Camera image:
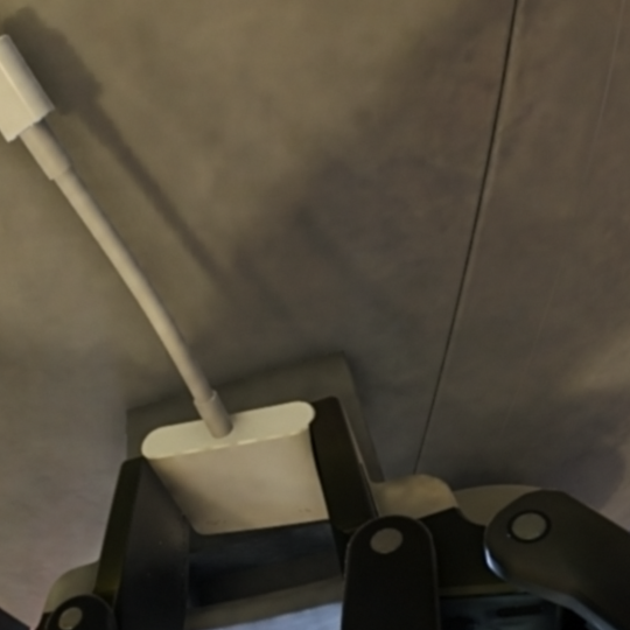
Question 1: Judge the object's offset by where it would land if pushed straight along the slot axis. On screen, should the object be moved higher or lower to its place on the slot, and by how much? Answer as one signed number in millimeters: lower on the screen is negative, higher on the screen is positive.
-11.1 mm
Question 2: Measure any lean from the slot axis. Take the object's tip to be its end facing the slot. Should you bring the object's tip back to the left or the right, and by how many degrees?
The left, 7.1°
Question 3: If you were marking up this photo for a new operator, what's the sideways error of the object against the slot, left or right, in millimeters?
Right, 3.6 mm
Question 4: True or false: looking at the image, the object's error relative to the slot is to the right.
True
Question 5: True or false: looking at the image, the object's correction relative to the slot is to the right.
False
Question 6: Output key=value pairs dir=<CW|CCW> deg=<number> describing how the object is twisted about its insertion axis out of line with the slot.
dir=CW deg=10.6
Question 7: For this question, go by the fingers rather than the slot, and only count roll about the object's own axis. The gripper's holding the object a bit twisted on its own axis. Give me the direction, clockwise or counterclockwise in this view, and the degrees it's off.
Clockwise, 11.2°
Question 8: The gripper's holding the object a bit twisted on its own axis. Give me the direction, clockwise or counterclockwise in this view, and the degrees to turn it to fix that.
Counterclockwise, 11.2°
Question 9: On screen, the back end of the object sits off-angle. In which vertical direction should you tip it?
Down
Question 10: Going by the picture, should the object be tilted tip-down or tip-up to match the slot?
tip-up
